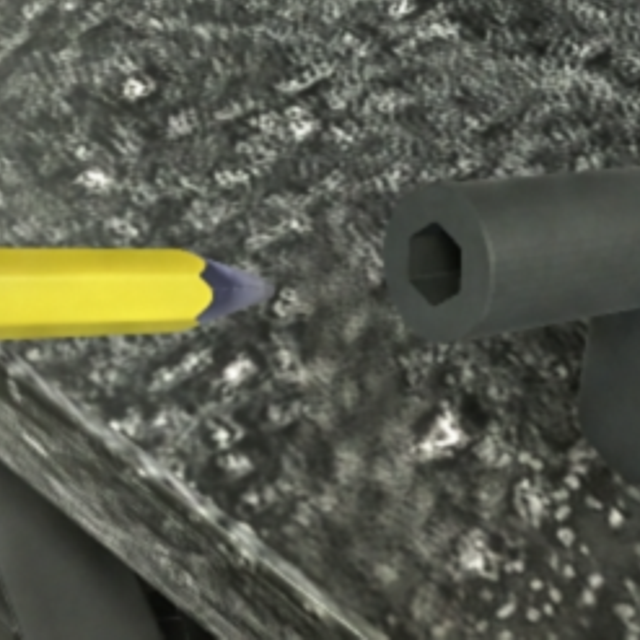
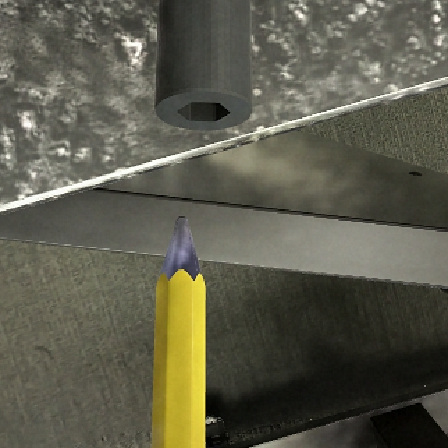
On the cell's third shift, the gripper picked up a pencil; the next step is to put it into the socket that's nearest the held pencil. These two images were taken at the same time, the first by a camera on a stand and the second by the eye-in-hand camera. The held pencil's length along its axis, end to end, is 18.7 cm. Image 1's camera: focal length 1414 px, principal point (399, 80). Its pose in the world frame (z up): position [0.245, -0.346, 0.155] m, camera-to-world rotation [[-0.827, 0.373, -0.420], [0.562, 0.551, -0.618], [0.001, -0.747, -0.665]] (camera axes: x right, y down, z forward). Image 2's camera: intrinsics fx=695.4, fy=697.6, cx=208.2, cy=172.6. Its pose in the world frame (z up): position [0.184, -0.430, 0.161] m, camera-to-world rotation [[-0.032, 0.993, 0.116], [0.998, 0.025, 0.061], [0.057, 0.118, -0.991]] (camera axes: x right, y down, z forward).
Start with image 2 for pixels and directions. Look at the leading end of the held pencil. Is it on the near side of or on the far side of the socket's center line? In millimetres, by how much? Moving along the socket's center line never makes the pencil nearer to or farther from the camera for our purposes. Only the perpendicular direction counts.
far side, 3.3 mm

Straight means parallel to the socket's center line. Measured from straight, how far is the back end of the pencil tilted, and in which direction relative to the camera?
7°, toward the camera

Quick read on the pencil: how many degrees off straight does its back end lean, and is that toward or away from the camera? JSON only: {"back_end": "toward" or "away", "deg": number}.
{"back_end": "toward", "deg": 7}

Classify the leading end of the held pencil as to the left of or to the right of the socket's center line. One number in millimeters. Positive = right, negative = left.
-3.4

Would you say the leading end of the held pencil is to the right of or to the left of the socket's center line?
left
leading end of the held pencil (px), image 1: (271, 289)
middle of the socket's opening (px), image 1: (434, 264)
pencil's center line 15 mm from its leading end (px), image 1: (145, 291)
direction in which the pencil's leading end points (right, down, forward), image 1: [0.70, 0.09, 0.71]
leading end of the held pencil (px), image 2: (182, 217)
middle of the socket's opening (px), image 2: (203, 112)
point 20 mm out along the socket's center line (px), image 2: (202, 228)
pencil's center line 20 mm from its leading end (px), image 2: (179, 340)
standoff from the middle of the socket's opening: 17.4 mm
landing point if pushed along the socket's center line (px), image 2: (183, 119)
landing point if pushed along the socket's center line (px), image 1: (404, 270)

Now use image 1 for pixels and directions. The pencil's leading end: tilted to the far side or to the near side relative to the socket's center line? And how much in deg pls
far side, 5°
